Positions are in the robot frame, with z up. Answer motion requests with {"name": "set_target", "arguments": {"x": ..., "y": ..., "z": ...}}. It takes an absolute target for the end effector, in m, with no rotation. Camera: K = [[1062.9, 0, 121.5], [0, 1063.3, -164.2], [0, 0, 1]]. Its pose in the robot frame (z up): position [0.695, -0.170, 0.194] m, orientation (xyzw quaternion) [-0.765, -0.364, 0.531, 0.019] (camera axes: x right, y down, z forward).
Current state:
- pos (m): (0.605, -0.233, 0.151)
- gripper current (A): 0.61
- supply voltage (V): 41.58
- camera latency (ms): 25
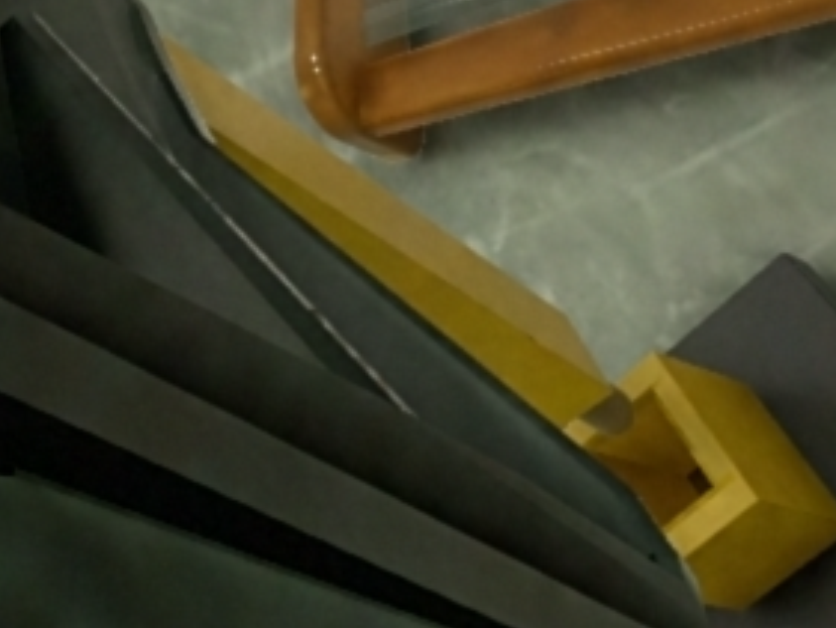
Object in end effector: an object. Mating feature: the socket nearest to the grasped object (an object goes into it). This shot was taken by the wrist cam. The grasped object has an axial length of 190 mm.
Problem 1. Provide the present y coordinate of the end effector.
-0.233
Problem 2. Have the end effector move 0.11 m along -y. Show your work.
Now at (0.605, -0.233, 0.151)
Move by (0.000, -0.110, 0.000)
x: 0.605 + 0.000 = 0.605
y: -0.233 - 0.110 = -0.343
z: 0.151 + 0.000 = 0.151
Answer: {"name": "set_target", "arguments": {"x": 0.605, "y": -0.343, "z": 0.151}}
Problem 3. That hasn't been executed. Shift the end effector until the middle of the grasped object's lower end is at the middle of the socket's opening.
{"name": "set_target", "arguments": {"x": 0.613, "y": -0.234, "z": 0.148}}
